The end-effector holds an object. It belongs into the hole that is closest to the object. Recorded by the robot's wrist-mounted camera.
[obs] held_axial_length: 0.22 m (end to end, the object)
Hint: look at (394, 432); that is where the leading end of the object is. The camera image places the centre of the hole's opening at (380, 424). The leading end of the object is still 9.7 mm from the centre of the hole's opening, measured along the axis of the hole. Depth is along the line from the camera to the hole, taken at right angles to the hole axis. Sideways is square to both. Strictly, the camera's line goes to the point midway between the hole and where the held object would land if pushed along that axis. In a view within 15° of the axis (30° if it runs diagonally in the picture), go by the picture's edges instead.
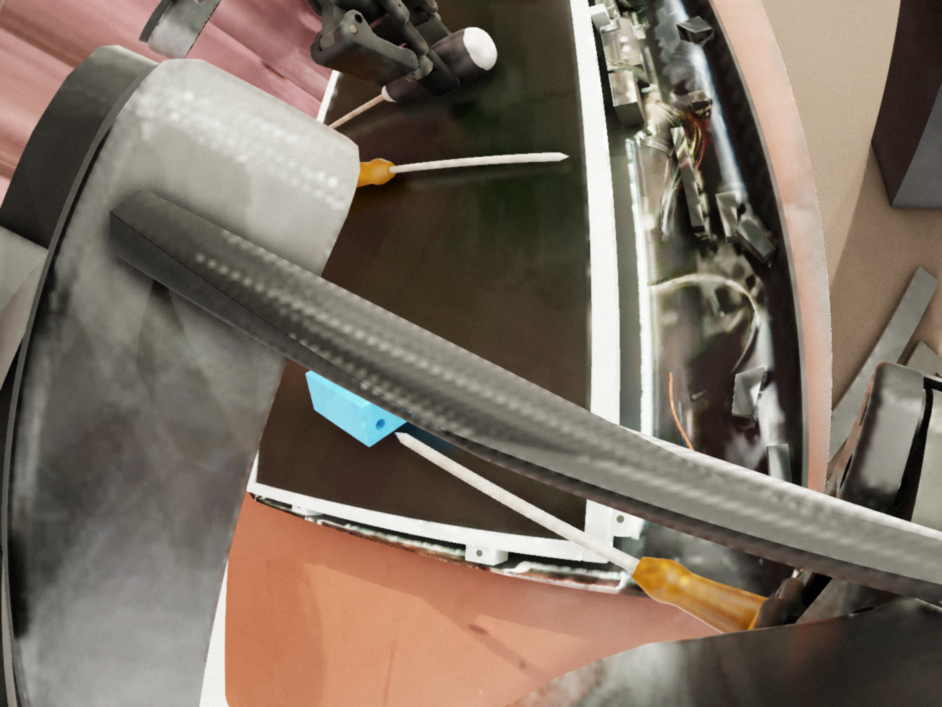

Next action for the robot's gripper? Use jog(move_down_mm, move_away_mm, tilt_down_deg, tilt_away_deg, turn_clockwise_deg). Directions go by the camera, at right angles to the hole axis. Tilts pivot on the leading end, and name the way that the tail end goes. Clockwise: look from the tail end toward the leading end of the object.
jog(0.3, 0.3, -1, 1, 0)
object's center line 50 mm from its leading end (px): (480, 483)
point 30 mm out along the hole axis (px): (427, 452)
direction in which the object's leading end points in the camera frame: [-0.76, -0.30, 0.57]
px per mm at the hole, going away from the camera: 1.4
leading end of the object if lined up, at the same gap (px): (394, 433)
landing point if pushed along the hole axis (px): (380, 423)
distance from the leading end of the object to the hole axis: 0.4 mm
